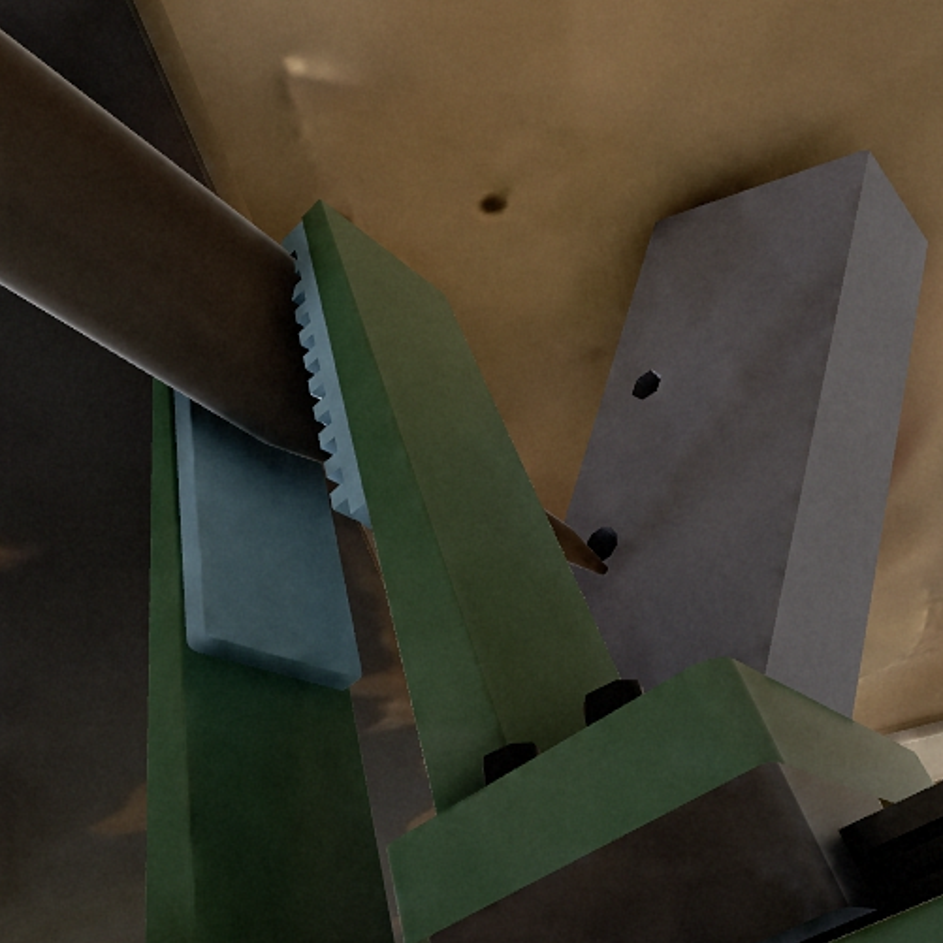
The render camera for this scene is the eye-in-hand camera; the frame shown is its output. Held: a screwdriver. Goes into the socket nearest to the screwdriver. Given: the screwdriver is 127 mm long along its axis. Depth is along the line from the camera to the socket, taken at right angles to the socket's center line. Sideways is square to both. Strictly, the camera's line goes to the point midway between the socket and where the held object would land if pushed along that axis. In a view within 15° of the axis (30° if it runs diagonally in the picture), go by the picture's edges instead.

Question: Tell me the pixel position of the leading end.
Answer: (603, 570)
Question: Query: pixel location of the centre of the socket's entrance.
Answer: (601, 544)
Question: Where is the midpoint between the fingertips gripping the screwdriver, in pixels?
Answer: (302, 335)
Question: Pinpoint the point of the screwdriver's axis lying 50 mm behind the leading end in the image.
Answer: (397, 430)
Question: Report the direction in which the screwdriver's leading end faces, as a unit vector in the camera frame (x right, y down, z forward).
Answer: [0.67, 0.47, 0.57]
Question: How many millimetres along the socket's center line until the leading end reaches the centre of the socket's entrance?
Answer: 1.2 mm
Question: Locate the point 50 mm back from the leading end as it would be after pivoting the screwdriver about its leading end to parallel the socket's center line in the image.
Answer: (396, 429)
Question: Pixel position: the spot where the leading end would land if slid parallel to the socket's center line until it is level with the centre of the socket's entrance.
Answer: (607, 572)
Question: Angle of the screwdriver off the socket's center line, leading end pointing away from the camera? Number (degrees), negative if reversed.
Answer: 1
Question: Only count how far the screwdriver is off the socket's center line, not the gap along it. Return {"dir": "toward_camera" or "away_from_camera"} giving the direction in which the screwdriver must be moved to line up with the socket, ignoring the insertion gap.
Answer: {"dir": "away_from_camera"}
